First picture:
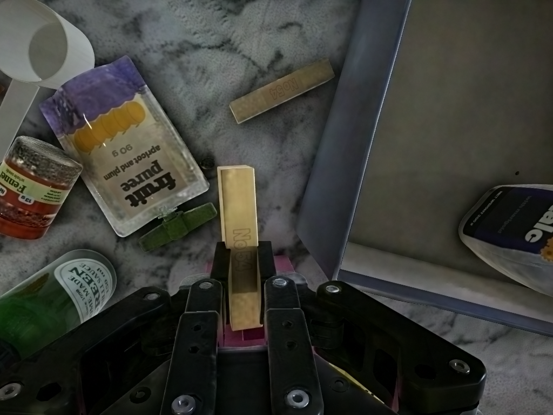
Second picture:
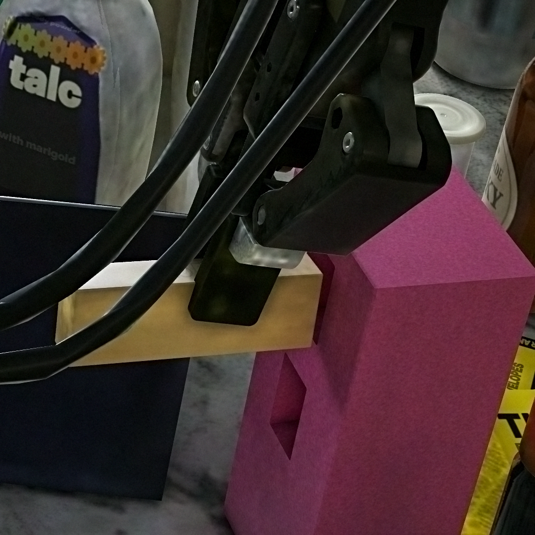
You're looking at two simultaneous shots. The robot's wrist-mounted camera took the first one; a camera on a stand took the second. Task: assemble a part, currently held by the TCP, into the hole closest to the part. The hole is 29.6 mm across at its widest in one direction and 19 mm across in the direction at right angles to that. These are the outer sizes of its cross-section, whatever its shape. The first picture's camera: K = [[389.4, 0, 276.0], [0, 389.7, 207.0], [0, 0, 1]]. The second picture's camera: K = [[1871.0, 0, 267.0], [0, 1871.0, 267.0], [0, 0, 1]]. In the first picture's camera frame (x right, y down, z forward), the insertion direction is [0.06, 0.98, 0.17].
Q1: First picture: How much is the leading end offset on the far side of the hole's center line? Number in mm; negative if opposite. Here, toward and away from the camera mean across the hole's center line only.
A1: -2.5
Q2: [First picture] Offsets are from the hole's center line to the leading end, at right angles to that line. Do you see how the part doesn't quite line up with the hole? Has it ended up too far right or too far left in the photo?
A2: It's ended up too far left.
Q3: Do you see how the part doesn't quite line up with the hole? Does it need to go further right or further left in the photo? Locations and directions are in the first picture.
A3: It needs to go further right.
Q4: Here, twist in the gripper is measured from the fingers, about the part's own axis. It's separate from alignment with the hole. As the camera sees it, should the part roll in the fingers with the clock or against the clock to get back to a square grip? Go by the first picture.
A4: with the clock
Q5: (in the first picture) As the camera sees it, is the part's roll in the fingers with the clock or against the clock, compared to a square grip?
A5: against the clock
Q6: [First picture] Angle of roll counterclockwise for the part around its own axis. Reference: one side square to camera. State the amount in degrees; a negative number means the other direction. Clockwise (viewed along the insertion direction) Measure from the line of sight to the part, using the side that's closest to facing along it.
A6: 6
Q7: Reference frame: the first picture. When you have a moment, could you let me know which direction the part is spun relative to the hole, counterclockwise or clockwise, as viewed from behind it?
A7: Counterclockwise
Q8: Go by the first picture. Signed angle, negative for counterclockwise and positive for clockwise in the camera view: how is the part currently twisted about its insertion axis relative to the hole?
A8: -6°
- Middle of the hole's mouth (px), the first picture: (260, 324)
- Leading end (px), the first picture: (244, 317)
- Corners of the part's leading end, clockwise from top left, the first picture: (227, 309), (254, 305), (262, 327), (232, 331)
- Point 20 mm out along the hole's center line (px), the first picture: (258, 287)
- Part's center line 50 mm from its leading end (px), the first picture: (237, 220)
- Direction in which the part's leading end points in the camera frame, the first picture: [0.04, 0.98, 0.17]
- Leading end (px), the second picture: (308, 299)
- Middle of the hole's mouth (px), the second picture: (314, 288)
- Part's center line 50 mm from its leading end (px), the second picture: (149, 310)
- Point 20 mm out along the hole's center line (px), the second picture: (253, 293)
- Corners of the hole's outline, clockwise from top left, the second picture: (311, 230), (335, 266), (316, 346), (294, 309)
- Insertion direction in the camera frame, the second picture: [0.92, -0.07, 0.38]
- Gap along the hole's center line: 5.6 mm
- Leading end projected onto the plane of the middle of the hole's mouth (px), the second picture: (325, 297)
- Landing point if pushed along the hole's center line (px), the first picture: (244, 328)
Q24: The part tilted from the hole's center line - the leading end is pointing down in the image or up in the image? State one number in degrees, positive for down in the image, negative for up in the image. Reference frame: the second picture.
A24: 0
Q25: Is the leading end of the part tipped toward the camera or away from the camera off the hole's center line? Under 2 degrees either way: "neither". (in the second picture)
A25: neither
